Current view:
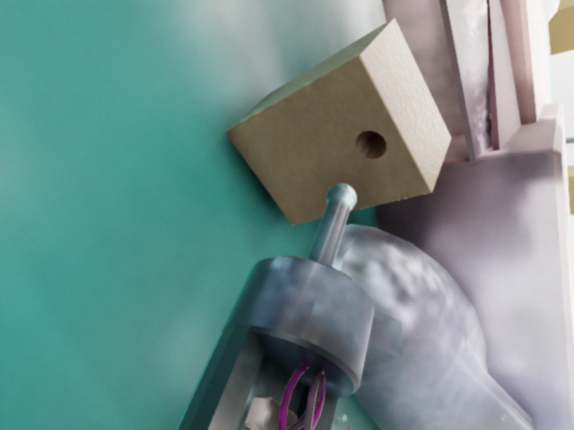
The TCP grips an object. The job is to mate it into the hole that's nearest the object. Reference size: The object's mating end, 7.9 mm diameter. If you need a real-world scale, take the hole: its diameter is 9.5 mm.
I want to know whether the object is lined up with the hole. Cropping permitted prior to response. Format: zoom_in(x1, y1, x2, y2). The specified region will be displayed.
zoom_in(240, 110, 430, 300)
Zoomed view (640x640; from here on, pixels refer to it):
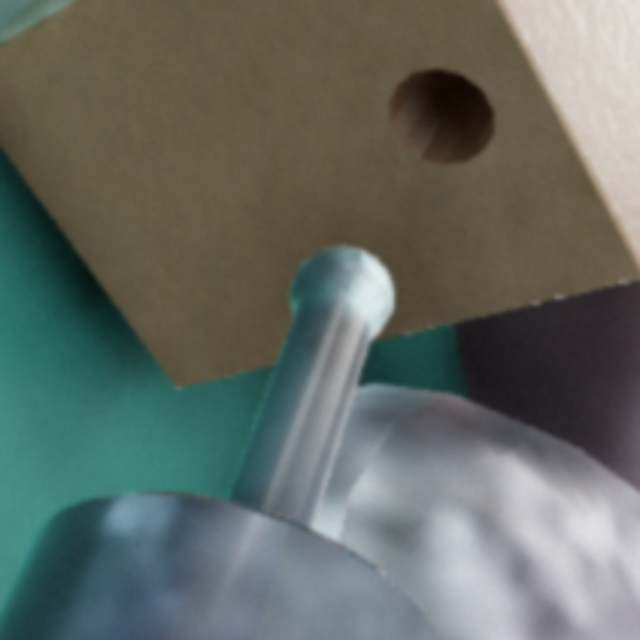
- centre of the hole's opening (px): x=440, y=117
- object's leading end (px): x=352, y=263
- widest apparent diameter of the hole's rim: 108 px
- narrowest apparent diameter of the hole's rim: 90 px
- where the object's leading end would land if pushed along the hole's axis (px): x=437, y=126
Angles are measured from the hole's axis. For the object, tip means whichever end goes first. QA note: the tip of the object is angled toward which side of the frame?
Left
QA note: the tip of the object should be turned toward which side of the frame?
Right
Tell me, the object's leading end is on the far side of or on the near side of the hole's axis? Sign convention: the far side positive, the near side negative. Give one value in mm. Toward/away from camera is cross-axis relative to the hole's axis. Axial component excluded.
0.9
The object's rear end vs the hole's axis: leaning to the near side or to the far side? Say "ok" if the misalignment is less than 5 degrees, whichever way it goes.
ok
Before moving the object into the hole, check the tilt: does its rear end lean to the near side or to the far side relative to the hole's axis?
far side
